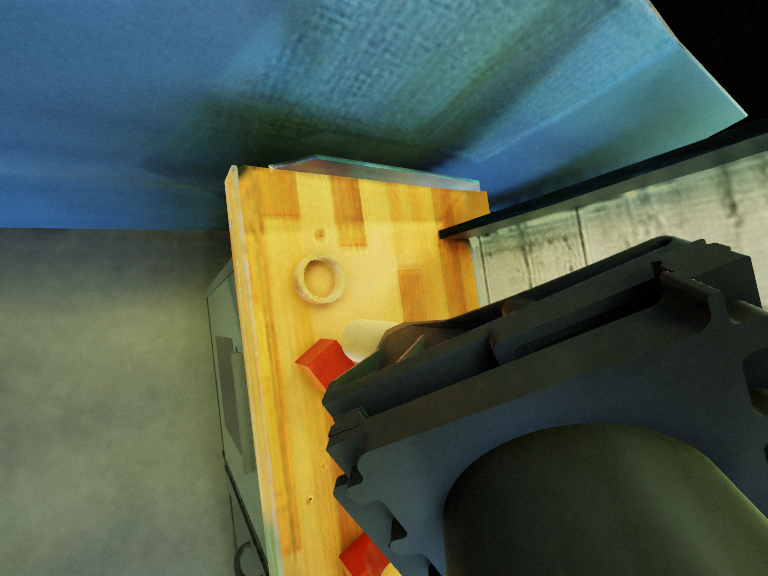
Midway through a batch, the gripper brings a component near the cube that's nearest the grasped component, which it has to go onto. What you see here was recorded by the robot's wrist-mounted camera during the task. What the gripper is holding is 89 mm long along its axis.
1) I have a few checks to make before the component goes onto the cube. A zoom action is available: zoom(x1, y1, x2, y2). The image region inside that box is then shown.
zoom(240, 250, 410, 420)
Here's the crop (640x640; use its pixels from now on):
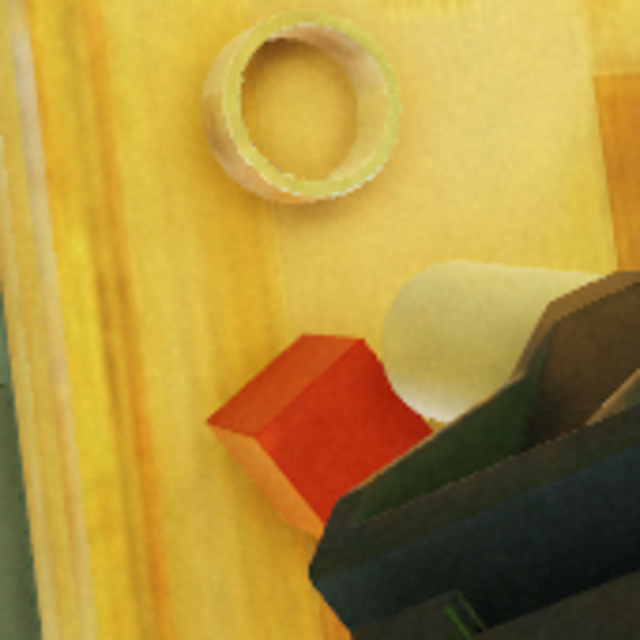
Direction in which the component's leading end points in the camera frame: [-0.53, 0.04, 0.85]
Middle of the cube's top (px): [354, 441]
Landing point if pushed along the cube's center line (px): [400, 336]
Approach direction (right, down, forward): [-0.55, 0.11, 0.83]
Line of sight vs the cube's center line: 25 degrees
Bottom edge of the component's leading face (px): [436, 418]
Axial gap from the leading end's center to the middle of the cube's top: 20.6 mm
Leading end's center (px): [451, 339]
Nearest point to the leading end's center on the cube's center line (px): [402, 453]
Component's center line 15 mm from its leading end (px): [491, 347]
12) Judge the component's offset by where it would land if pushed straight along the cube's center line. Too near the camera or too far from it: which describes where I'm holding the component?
Too far from it.
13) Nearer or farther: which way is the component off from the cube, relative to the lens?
Farther
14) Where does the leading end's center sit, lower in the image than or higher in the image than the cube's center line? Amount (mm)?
21.1 mm higher
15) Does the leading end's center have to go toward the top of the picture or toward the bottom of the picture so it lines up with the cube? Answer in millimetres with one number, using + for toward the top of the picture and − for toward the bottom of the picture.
-21.1
